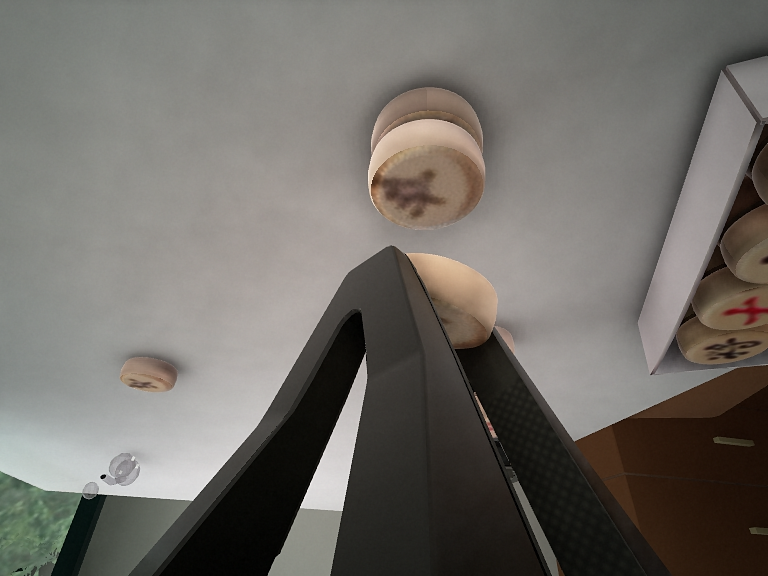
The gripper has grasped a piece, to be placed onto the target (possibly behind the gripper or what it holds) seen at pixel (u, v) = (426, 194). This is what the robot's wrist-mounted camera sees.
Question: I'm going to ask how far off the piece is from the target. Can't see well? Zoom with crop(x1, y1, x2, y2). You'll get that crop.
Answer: crop(290, 140, 590, 440)
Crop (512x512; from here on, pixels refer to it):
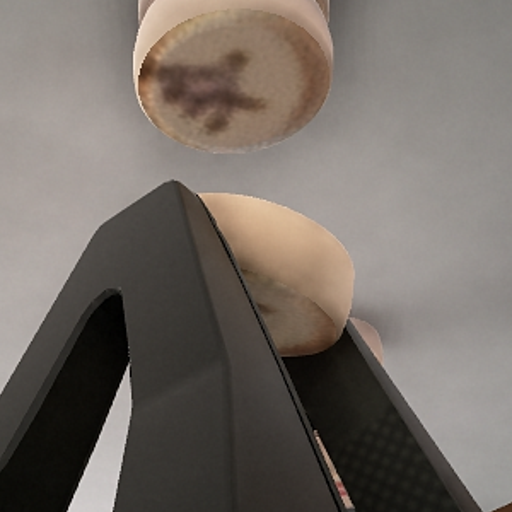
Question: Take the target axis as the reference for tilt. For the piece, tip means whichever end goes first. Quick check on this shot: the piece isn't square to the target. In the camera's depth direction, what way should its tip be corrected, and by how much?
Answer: Away from the camera, 7°
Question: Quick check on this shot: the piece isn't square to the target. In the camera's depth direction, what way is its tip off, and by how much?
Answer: Toward the camera, 7°
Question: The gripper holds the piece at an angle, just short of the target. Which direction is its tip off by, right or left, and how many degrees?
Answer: Right, 17 degrees
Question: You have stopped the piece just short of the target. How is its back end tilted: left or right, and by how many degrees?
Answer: Left, 17°
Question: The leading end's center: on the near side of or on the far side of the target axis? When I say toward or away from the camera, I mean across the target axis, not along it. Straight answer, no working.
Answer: Far side
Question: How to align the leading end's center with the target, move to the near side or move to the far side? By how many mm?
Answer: 8.5 mm to the near side
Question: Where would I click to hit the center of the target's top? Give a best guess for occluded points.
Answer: (233, 92)
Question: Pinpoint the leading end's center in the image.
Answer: (251, 246)
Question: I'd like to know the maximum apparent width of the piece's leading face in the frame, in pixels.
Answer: 209
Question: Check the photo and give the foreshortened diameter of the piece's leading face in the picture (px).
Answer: 97
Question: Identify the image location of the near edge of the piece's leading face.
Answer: (245, 188)
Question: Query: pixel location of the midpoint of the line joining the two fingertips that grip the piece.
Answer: (224, 271)
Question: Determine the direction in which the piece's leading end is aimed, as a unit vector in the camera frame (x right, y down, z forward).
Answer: [0.30, -0.86, 0.42]
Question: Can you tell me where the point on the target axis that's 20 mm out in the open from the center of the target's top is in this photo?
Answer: (237, 212)
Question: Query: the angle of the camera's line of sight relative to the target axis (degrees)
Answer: 43
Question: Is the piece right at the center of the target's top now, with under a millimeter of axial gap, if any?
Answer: No
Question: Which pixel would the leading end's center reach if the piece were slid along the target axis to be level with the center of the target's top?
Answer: (245, 136)
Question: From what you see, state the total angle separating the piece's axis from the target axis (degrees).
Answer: 18
